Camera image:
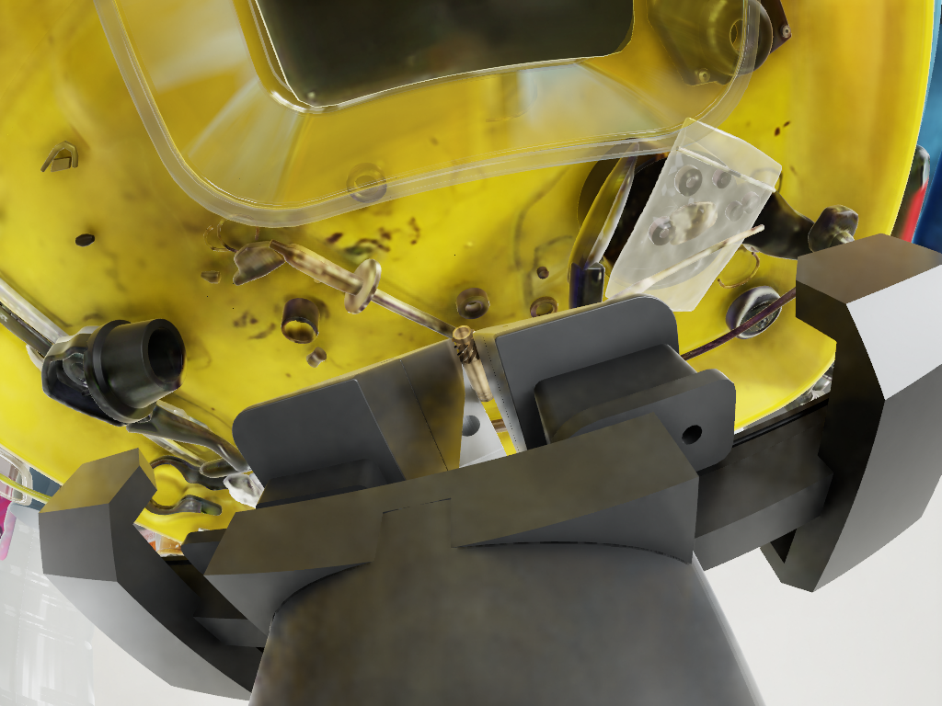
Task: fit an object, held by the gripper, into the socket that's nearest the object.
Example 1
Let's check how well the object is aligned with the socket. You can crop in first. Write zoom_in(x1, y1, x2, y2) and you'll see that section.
zoom_in(420, 320, 550, 450)
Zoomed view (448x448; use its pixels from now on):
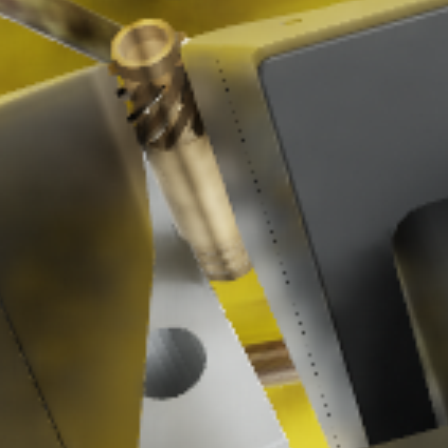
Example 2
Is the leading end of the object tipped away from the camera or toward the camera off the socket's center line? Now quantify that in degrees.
4° toward
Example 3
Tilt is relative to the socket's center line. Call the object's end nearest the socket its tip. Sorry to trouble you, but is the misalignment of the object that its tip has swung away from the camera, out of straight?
No
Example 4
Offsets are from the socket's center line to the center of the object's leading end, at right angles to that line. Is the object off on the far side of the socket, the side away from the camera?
Yes
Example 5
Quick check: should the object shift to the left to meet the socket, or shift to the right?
It should shift to the left.
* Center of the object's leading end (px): (227, 256)
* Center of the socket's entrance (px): (165, 362)
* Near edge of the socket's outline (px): (179, 395)
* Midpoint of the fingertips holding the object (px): (172, 85)
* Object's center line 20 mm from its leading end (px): (179, 135)
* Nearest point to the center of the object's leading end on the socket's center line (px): (164, 359)
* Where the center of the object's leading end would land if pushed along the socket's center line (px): (228, 259)
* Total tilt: 4°
